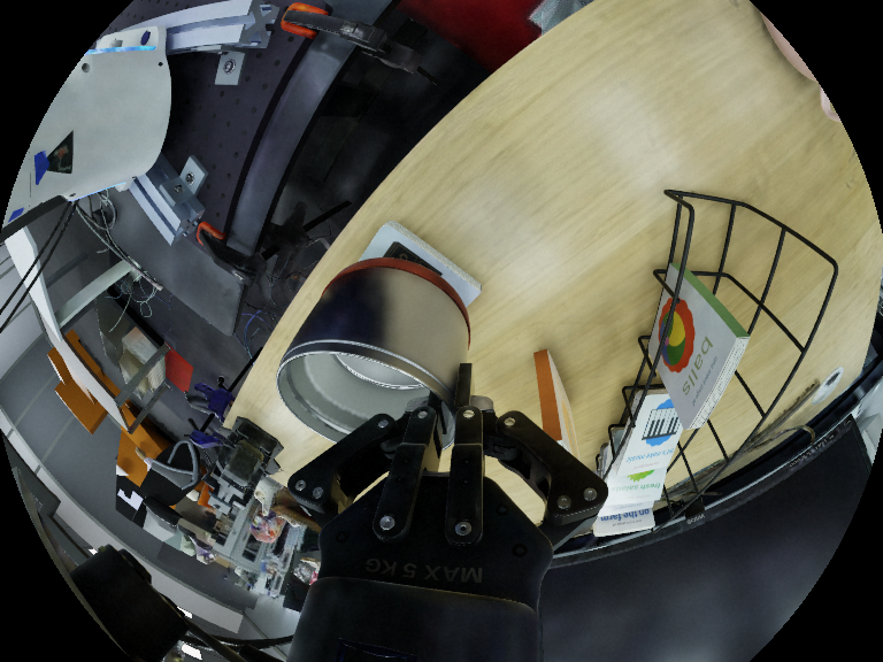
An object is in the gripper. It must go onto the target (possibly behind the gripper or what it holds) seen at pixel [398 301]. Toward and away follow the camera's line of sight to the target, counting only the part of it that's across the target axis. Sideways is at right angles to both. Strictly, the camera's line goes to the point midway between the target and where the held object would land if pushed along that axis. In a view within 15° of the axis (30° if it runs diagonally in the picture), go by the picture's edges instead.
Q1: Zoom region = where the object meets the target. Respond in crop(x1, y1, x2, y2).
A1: crop(240, 120, 550, 430)
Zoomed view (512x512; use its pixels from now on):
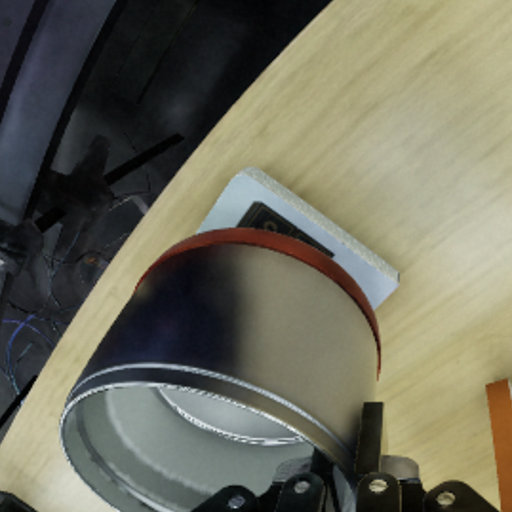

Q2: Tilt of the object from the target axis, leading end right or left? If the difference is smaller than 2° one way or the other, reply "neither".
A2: left

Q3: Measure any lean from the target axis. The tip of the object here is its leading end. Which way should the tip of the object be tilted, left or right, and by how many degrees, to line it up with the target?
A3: Right, 3 degrees

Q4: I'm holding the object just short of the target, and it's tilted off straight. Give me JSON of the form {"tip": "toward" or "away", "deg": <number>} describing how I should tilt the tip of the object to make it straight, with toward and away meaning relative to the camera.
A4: {"tip": "away", "deg": 6}

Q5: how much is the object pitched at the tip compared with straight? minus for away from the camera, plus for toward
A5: +6°

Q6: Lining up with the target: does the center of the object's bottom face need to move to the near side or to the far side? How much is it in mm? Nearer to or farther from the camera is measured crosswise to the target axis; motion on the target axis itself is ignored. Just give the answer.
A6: near side, 4 mm

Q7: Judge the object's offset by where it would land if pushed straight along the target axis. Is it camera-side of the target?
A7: No.
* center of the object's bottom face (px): (256, 332)
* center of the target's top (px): (261, 299)
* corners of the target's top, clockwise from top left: (238, 166), (400, 285), (281, 402), (146, 313)
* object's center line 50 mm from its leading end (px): (227, 415)
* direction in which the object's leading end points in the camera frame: [0.13, -0.68, 0.72]
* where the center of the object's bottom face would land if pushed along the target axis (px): (266, 310)
